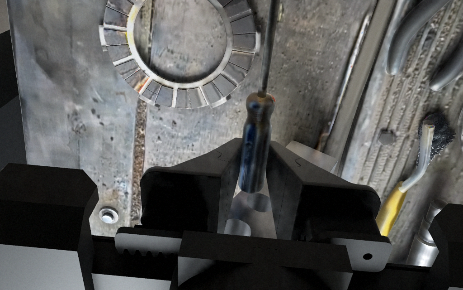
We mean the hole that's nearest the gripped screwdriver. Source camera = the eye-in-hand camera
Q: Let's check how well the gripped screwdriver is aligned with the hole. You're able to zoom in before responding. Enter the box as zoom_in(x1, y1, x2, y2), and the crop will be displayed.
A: zoom_in(170, 80, 320, 230)
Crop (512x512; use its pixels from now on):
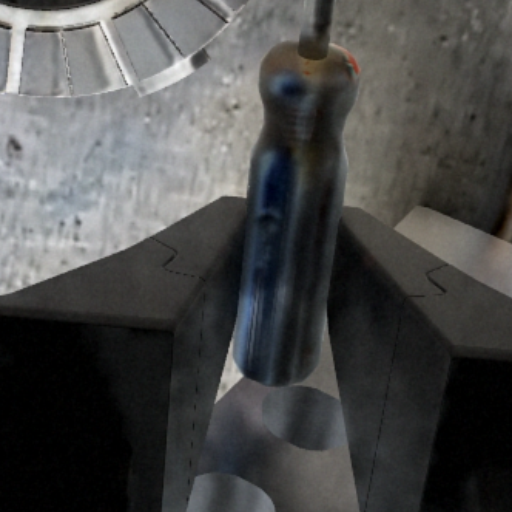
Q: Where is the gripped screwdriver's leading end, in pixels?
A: x=272, y=370
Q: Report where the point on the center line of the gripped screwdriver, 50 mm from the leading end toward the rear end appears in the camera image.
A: x=308, y=95
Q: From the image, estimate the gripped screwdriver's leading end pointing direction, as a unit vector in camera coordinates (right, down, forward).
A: [-0.08, 0.85, 0.52]
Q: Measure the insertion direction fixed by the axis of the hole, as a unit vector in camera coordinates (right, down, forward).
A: [-0.18, 0.84, 0.51]
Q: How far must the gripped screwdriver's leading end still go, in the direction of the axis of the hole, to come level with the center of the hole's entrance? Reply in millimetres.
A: 2.7 mm
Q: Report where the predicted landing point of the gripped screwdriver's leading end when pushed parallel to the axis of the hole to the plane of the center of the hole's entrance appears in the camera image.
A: x=269, y=383
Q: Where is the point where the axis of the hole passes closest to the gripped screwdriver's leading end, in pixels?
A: x=311, y=404
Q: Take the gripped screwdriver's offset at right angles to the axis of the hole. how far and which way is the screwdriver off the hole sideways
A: 7.4 mm left
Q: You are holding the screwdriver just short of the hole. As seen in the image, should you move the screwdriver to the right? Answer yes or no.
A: Yes
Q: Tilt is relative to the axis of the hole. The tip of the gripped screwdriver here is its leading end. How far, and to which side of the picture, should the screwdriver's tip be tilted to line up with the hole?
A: 6° to the left
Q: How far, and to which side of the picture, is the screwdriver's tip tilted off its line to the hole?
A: 6° to the right
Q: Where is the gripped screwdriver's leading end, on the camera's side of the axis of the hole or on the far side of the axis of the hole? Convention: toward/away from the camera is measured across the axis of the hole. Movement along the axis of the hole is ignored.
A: Far side
